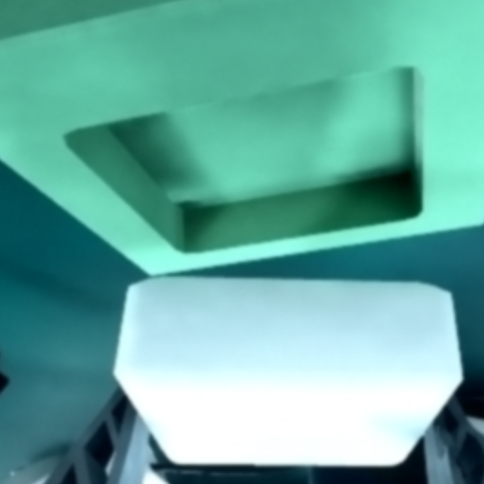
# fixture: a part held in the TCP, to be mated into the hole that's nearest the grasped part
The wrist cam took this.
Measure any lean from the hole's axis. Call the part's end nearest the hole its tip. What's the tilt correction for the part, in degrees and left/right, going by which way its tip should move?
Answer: 5° left
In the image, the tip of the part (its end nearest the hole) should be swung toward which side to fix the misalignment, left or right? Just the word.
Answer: left
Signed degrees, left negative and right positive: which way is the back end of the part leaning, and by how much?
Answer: -5°
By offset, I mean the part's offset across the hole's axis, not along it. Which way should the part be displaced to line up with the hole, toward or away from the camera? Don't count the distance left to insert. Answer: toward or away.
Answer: toward
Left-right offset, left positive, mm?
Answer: -1.2 mm
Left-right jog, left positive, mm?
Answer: 1.2 mm
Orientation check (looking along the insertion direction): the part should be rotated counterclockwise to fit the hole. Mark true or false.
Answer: True
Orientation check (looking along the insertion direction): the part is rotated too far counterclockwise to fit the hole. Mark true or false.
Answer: False
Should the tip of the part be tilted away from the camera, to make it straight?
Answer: No
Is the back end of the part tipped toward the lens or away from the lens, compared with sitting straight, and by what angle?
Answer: Toward the lens, 12°
